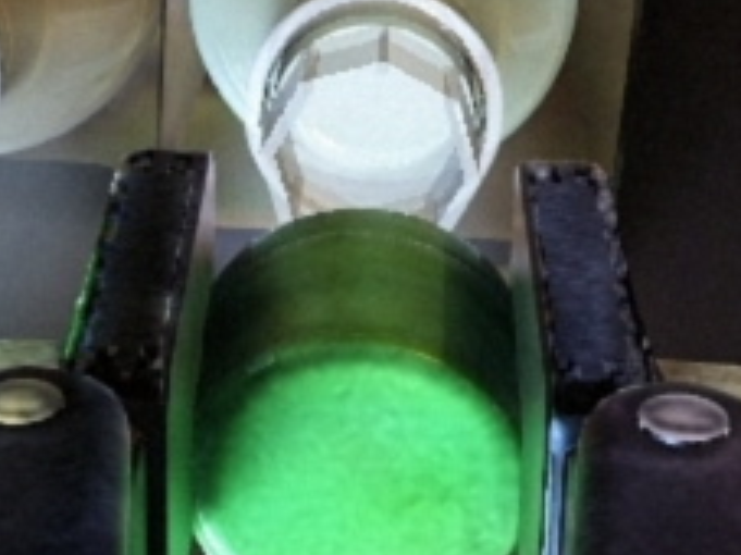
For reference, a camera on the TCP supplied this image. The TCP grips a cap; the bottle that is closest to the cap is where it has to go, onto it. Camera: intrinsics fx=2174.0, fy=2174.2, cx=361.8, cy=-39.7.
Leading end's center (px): (360, 354)
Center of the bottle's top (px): (369, 167)
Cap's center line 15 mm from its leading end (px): (357, 469)
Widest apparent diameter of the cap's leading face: 334 px
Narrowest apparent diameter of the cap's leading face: 285 px
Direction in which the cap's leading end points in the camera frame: [0.02, -0.37, 0.93]
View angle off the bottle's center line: 19°
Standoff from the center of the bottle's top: 36.8 mm
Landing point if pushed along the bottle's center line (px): (371, 194)
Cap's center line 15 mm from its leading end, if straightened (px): (354, 440)
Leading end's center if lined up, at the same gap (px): (358, 322)
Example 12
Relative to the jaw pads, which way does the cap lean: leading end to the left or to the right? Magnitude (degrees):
0°
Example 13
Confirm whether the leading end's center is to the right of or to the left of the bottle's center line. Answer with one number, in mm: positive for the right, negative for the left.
+0.4
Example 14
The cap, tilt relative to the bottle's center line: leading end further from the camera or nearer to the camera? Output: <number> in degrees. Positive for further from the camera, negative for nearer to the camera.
-9
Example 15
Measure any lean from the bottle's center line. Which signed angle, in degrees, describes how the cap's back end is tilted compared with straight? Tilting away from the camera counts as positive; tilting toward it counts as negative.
+9°
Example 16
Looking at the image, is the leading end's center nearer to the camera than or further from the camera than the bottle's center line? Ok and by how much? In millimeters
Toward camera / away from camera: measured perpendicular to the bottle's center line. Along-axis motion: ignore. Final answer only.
Further, 2.6 mm
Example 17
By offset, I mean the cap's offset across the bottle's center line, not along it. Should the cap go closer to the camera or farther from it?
Closer
